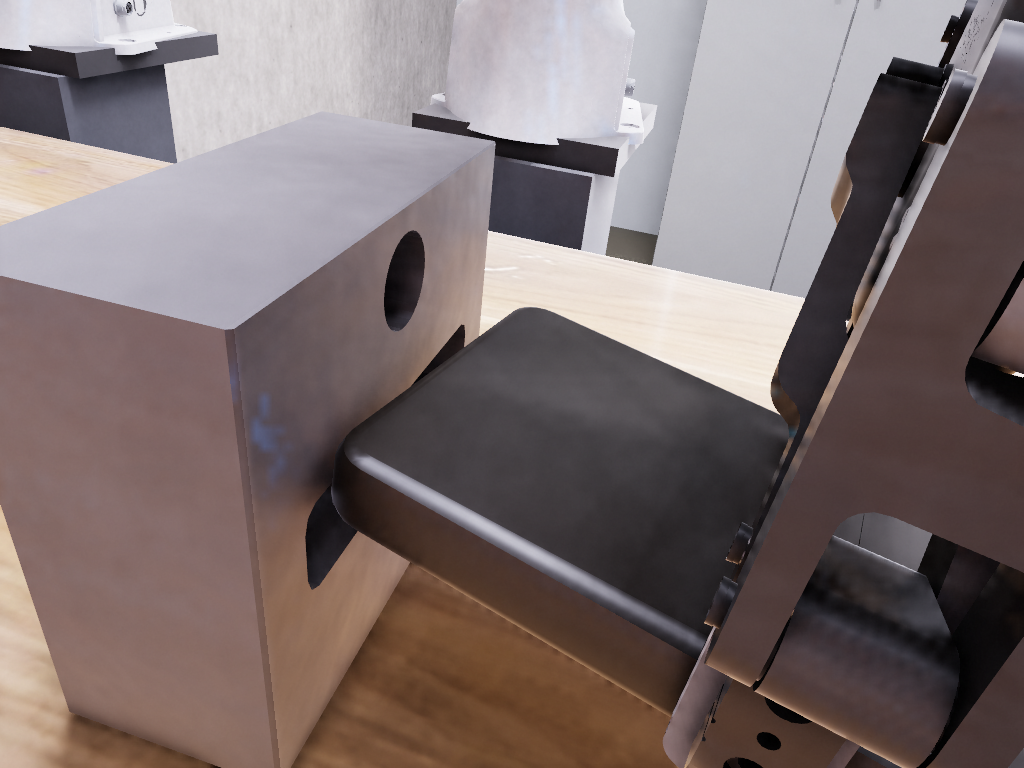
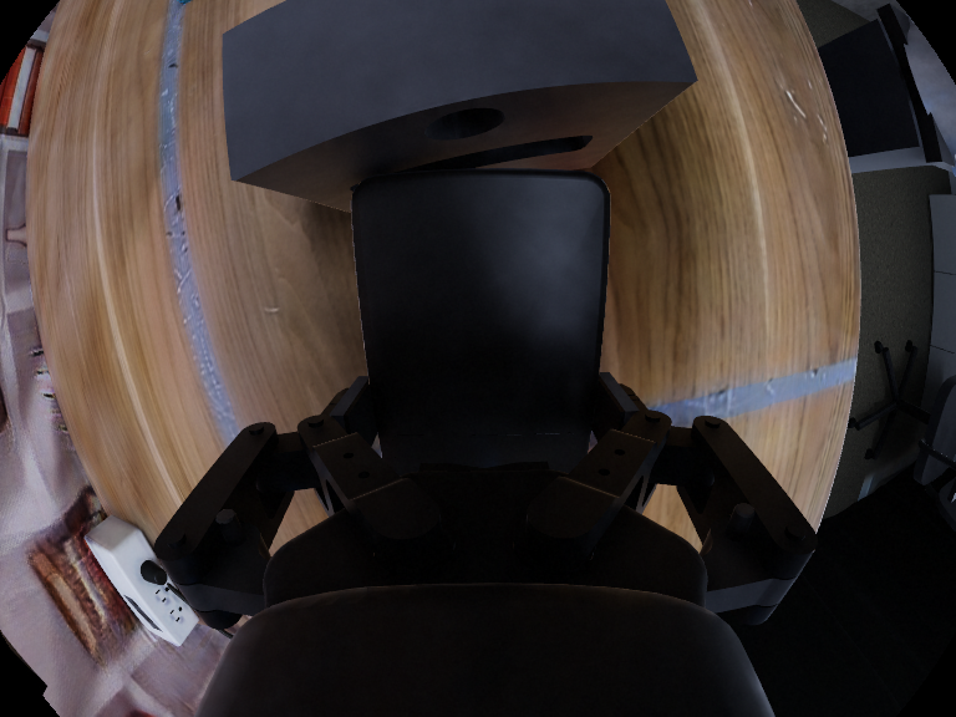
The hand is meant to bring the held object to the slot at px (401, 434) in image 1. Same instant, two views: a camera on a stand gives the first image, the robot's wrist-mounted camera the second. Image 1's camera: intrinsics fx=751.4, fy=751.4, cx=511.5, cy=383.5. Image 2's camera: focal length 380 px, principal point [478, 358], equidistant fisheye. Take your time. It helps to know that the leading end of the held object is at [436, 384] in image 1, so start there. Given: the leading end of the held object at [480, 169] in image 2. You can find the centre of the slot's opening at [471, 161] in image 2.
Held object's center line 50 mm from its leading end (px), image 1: [635, 486]
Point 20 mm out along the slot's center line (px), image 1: [481, 455]
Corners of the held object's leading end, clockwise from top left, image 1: [330, 437], [519, 301], [507, 348], [324, 496]
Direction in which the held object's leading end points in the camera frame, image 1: [-0.86, -0.42, 0.28]
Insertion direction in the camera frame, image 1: [-0.96, -0.23, 0.19]
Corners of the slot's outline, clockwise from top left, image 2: [345, 187], [596, 134], [582, 150], [364, 196]
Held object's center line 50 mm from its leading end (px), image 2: [482, 317]
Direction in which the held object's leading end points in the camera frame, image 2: [-0.02, -0.93, -0.38]
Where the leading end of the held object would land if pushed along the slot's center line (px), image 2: [475, 149]
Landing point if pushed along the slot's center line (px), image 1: [406, 377]
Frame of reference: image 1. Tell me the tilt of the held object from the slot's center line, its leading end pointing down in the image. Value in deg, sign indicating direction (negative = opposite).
-13
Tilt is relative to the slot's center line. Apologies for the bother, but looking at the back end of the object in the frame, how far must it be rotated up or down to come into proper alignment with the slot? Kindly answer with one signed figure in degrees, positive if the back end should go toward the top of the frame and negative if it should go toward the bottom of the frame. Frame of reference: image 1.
+13°
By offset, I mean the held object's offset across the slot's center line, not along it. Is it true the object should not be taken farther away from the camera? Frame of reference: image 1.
No
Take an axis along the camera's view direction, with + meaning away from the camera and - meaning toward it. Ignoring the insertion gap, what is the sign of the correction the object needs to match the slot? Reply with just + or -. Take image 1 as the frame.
+
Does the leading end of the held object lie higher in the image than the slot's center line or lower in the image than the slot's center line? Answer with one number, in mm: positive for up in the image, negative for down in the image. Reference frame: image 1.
13.2
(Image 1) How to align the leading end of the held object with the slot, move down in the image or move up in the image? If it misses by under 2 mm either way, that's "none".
Down
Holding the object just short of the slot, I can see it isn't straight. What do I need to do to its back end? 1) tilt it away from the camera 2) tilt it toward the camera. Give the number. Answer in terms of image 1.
1
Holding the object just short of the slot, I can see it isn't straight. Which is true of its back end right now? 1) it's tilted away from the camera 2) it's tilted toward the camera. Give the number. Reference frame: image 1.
2
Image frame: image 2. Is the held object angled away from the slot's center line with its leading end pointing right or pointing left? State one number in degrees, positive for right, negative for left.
12
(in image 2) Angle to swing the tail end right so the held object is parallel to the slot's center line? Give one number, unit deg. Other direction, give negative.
12
